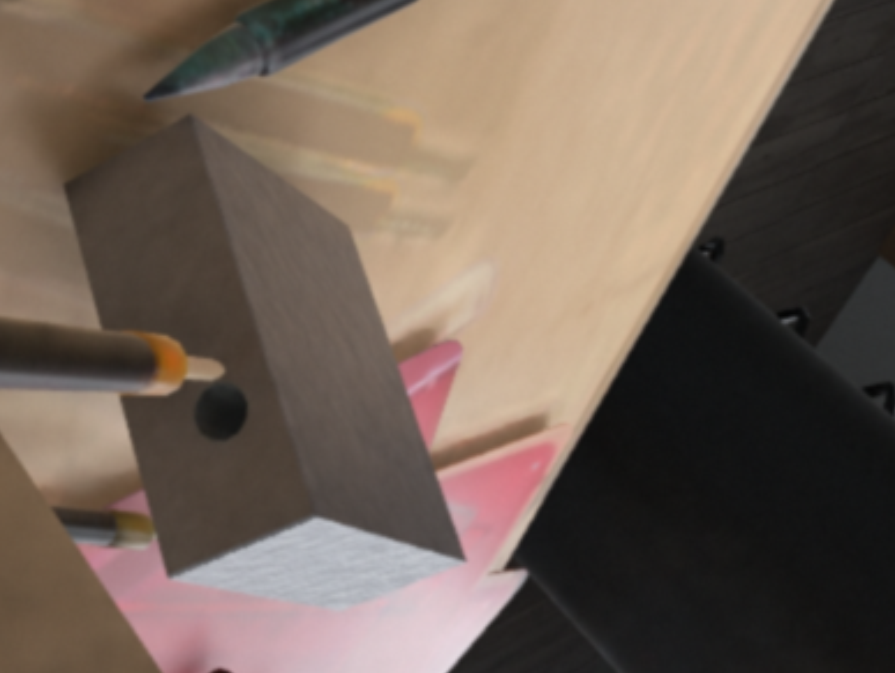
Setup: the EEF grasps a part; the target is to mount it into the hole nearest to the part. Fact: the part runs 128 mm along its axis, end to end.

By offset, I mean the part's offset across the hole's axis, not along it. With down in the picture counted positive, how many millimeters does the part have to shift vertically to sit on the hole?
4 mm
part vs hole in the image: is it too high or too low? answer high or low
high
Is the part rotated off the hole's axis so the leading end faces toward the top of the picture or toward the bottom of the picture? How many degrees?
up, 6°
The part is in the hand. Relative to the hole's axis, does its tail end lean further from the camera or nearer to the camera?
nearer
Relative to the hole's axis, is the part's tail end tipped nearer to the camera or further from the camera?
nearer
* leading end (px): [220, 370]
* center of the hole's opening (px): [220, 411]
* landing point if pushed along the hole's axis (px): [228, 374]
